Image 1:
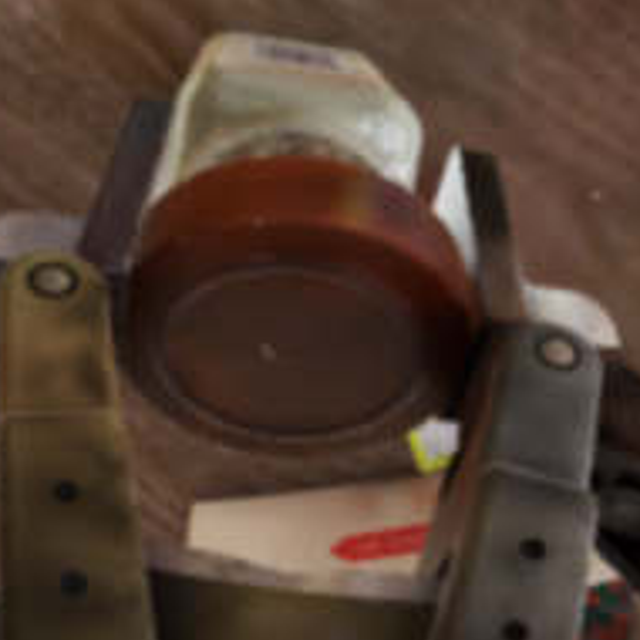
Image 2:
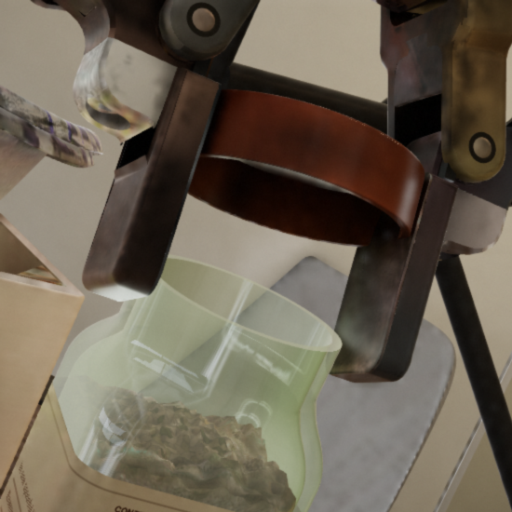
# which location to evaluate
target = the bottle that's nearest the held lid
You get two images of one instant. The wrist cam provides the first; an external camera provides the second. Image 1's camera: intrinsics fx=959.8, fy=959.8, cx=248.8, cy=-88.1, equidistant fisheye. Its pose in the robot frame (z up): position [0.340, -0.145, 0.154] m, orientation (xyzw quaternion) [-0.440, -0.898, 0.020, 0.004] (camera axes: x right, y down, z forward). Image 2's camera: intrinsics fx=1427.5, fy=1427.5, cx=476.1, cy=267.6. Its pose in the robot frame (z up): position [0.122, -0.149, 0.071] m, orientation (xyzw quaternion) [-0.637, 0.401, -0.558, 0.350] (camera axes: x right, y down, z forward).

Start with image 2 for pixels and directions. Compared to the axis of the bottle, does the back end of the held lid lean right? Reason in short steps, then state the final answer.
Leading end at (286, 203)
10 mm back along its center line: (301, 151)
If it were straight, that would be at (309, 152)
The difference has a component of 7.8 px left
At about 5.69 px/mm, that's 7.8 / 5.69 = 1.4 mm
Its back end leans asin(1.4 / 10) = 8° that way, so its leading end points right
Answer: No

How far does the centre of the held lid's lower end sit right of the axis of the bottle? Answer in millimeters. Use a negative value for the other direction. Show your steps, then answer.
Leading end at (286, 203), bottle at (244, 301)
Gap along the axis ≈ 19.2 mm
Pushed straight on, it lands at (241, 300)
Its miss has a component of 2.5 px left
Scale that way ≈ 5.64 px/mm
Offset = 2.5 / 5.64 = 0.4 mm
Answer: -0.4

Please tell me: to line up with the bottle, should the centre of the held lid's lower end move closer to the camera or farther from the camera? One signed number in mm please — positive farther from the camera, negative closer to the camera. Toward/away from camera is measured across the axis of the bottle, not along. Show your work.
Image 2: leading end at (286, 203), bottle at (244, 301)
Image 1: leading end at (294, 290), bottle at (288, 243)
Let g be the gap along the axis, d the offset away from image 2's camera, and s the offset to the right in image 2
s ≈ -0.4 mm
In image 2 it looks 18.8 mm out along the axis: 0.98 g + 0.22 d = 18.8
In image 1 it looks 6.3 mm out along the axis: 0.3 g + 0.77 d - 0.56 s = 6.3
Solving: g = 19.1 mm, d = 0.5 mm
Answer: -0.5

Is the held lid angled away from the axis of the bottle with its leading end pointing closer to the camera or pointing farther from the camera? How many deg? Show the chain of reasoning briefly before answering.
If it were straight, the held lid would be seen about 81° from end-on
It's seen about 104° from end-on
Its back end leans 104 - 81 = 23° farther from the camera, so its leading end points closer to the camera
Answer: 23 degrees closer
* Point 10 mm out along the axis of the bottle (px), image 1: (291, 264)
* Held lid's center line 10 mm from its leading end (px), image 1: (290, 345)
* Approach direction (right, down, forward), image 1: [0.01, 0.04, 1.00]
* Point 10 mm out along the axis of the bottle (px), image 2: (266, 251)
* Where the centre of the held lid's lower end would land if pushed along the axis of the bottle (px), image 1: (290, 247)

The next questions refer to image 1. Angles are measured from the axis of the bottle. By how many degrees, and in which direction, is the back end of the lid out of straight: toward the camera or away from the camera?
23°, away from the camera

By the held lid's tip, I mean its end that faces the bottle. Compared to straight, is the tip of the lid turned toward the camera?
Yes

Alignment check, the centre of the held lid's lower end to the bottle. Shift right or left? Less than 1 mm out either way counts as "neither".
neither
